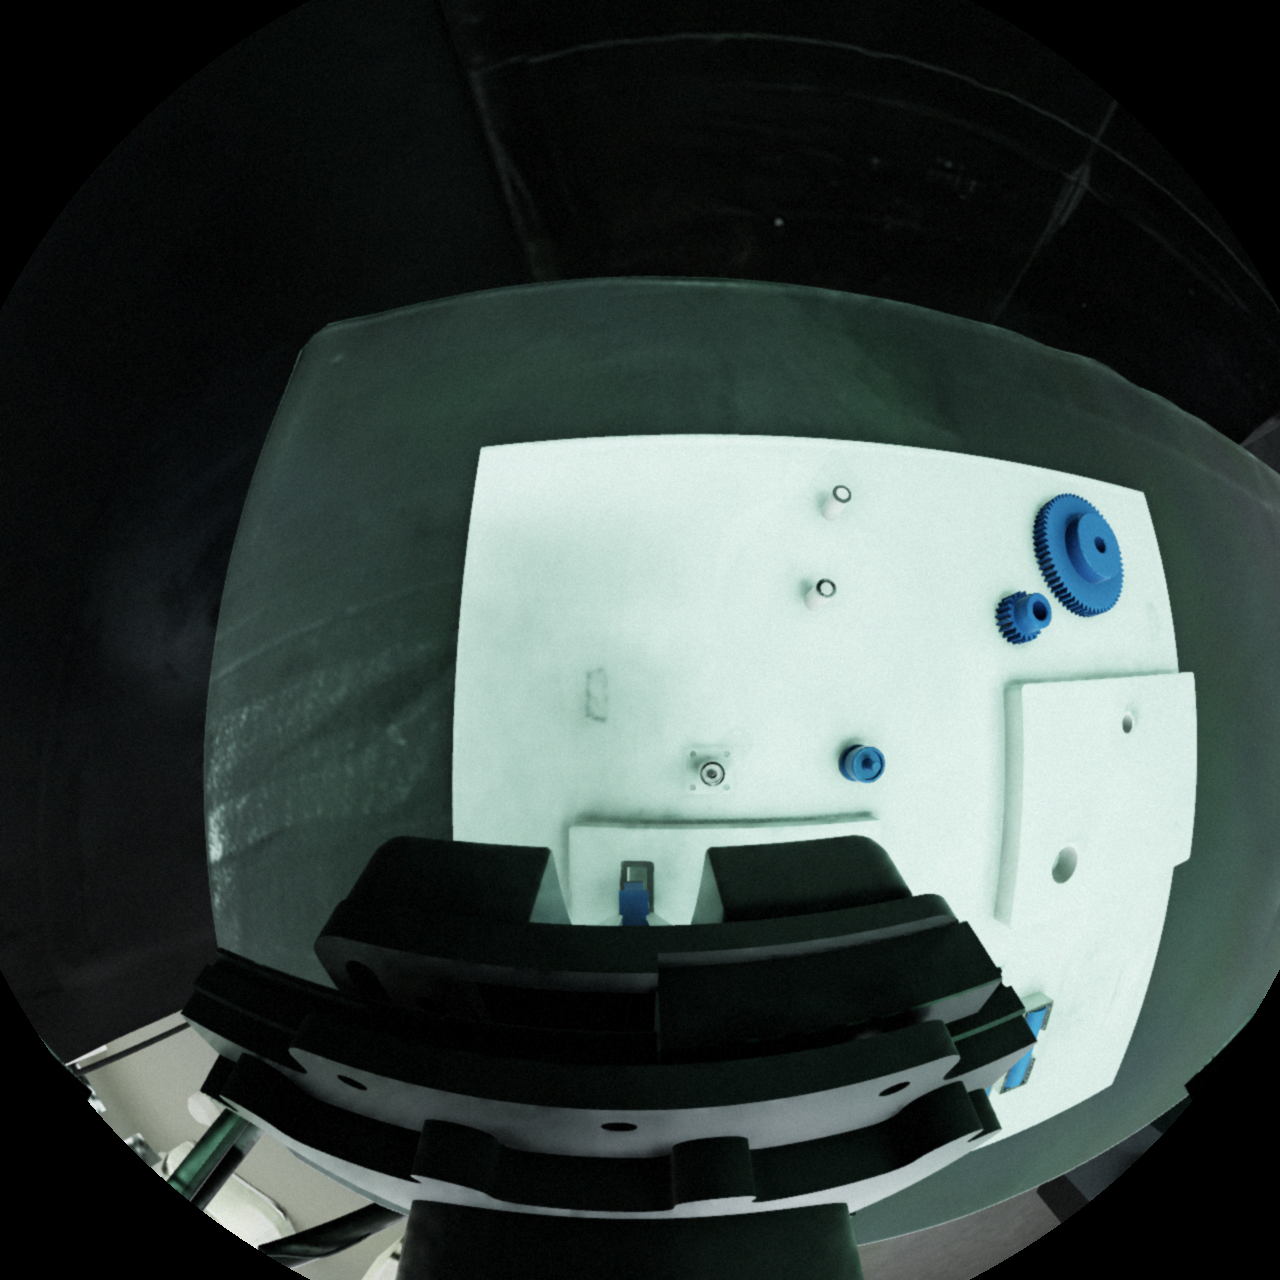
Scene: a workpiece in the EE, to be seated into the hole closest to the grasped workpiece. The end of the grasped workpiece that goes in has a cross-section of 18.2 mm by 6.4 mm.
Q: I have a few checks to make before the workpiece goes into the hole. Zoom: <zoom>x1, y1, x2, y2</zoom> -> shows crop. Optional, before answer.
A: <zoom>580, 840, 690, 950</zoom>
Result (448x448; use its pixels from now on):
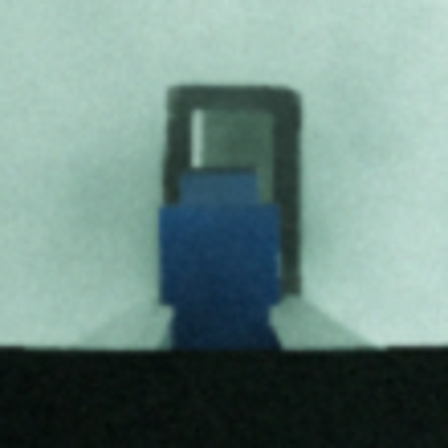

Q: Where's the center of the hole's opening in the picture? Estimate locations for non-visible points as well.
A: [231, 210]

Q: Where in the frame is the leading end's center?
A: [221, 259]

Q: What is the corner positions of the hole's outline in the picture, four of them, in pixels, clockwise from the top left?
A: [191, 109], [274, 111], [271, 309], [190, 305]

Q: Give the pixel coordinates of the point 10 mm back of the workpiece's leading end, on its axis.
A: [221, 314]

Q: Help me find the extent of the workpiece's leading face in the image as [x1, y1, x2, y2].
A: [181, 166, 260, 347]

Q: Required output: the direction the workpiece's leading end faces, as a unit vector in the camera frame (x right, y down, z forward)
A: [-0.01, 0.04, 1.00]

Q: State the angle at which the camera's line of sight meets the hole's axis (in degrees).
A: 19

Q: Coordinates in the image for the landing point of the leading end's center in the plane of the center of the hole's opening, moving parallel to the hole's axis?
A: [229, 228]

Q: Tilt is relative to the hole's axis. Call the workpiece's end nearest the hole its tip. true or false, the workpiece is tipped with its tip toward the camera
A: true

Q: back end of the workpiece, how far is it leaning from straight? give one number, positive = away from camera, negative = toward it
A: +7°

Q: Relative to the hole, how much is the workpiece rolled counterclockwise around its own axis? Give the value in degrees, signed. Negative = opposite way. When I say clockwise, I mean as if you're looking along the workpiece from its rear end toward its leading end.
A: +1

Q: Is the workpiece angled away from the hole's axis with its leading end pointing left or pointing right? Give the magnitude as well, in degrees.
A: 7° left

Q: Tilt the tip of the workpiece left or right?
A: Right

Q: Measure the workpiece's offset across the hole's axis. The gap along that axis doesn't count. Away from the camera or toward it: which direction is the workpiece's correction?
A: Toward the camera.

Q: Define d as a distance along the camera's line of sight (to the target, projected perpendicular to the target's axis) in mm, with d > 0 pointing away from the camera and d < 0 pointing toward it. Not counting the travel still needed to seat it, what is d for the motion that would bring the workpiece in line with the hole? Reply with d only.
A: -1.8
